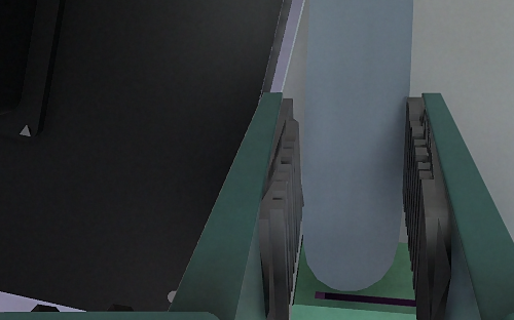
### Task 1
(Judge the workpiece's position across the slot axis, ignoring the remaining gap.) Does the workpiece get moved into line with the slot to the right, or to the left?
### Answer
right

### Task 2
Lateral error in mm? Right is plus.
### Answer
-6.2 mm

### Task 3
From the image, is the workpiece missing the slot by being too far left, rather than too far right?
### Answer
Yes

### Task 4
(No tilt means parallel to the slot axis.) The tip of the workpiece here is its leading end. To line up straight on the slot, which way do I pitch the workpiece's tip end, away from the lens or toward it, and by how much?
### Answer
Toward the lens, 9°

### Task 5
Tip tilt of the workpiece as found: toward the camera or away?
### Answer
As found, the tip is tilted 9° away from the camera.

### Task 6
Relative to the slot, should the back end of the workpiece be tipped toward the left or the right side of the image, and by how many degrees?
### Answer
Toward the right side, 3 degrees

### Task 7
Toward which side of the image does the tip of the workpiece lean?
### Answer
Right

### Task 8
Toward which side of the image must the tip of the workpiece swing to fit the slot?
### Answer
Left

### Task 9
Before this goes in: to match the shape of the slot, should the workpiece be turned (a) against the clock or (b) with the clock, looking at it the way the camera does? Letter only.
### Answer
b

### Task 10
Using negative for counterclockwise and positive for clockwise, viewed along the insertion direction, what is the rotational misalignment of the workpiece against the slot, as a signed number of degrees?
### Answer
-3°

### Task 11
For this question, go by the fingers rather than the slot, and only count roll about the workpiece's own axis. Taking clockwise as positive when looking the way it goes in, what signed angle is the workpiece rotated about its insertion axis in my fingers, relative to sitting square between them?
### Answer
-2°
